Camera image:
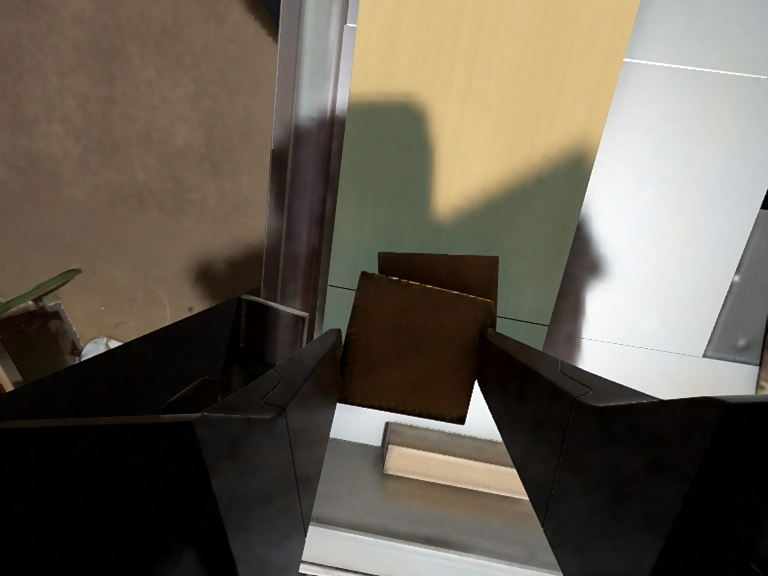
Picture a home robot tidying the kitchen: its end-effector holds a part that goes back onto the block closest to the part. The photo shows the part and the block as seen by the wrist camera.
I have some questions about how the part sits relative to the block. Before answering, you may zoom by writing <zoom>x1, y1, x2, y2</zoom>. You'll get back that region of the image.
<zoom>240, 140, 560, 460</zoom>
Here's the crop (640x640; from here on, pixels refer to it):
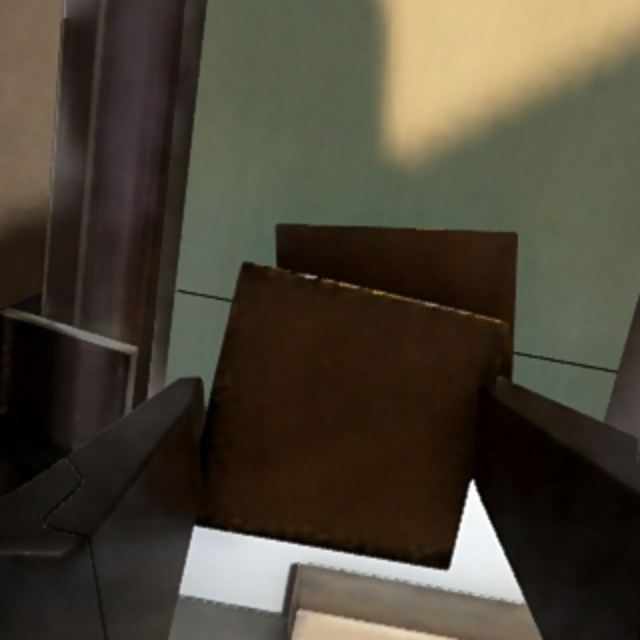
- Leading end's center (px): (331, 400)
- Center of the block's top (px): (395, 339)
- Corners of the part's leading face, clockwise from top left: (239, 257), (488, 315), (418, 534), (189, 485)
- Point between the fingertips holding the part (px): (317, 401)
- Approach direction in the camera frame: [0.07, -0.20, 0.98]
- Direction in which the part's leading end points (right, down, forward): [0.00, -0.22, 0.98]
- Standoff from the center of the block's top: 7.5 mm
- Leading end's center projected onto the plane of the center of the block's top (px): (331, 386)

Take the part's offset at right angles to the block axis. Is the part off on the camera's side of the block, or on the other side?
the other side

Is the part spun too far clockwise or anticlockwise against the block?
clockwise

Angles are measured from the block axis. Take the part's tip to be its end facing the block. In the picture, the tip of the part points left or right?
left

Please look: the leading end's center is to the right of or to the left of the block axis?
Left

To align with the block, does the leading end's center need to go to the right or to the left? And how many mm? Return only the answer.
Right, 14.1 mm

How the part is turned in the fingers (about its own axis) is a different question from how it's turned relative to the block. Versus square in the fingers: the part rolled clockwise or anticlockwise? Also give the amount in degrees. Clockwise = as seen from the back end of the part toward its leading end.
Clockwise, 15 degrees
